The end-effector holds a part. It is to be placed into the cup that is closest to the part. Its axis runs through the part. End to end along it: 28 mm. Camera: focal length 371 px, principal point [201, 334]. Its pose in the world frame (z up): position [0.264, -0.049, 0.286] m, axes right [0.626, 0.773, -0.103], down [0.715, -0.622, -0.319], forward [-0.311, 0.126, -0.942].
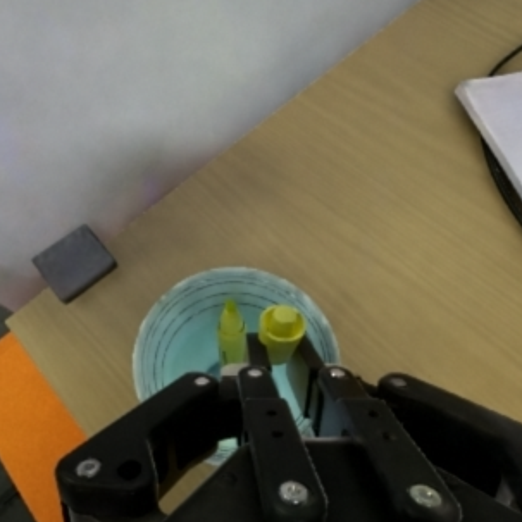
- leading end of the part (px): [274, 351]
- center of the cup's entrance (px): [233, 358]
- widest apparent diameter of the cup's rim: 197 px
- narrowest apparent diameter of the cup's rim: 189 px
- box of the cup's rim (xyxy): [138, 271, 333, 461]
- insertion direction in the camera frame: [0.10, 0.32, 0.94]
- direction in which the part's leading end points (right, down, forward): [0.01, 0.56, 0.83]
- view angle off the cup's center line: 15 degrees
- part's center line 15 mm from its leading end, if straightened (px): [277, 341]
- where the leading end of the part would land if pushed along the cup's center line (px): [274, 353]

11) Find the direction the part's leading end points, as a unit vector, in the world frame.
[0.16, -0.24, -0.96]

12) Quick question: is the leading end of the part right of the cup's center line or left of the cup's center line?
right

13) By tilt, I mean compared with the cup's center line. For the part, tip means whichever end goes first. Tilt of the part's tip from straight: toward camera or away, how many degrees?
Toward, 16°

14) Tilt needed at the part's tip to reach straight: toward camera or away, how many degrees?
Away, 16°

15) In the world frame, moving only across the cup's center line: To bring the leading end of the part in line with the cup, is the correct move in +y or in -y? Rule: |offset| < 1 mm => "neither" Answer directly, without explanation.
-y

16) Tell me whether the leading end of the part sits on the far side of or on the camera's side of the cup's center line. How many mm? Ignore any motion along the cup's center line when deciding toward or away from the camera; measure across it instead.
4.7 mm to the far side

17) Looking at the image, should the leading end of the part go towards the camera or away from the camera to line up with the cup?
towards

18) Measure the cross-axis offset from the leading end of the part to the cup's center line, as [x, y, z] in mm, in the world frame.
[-10.5, -15.9, 0.0]

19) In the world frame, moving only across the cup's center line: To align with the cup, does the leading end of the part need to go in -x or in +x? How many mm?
10.5 mm -x

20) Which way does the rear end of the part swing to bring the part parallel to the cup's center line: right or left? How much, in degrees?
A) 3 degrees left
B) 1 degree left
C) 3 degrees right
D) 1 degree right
A
